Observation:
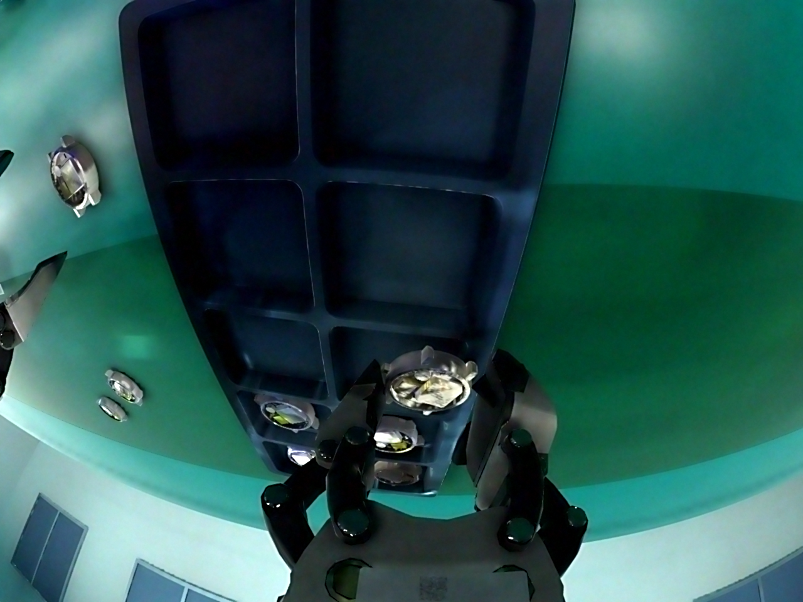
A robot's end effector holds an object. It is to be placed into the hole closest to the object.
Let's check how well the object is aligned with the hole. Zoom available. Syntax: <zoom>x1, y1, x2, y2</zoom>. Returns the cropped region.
<zoom>200, 120, 640, 560</zoom>
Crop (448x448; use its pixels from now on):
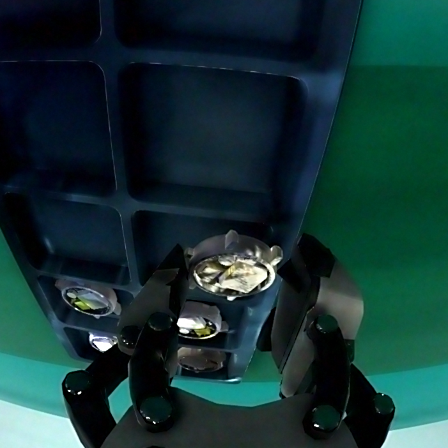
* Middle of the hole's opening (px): [199, 261]
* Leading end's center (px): [232, 257]
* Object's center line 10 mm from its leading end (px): [232, 277]
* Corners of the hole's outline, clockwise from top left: [130, 209], [275, 224], [253, 301], [140, 288]
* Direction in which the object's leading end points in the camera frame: [0.08, -0.70, 0.71]
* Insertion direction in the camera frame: [0.10, -0.63, 0.77]
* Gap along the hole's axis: 10 mm
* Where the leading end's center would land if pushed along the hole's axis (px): [233, 241]
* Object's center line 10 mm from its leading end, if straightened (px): [231, 276]

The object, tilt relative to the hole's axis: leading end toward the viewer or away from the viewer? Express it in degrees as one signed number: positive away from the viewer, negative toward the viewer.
-5

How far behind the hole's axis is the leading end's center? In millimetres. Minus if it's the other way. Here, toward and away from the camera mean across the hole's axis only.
-18

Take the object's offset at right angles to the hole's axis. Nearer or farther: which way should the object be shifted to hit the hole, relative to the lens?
Farther

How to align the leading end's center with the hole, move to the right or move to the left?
Left

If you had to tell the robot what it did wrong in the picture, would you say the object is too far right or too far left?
I'd say it's too far right.
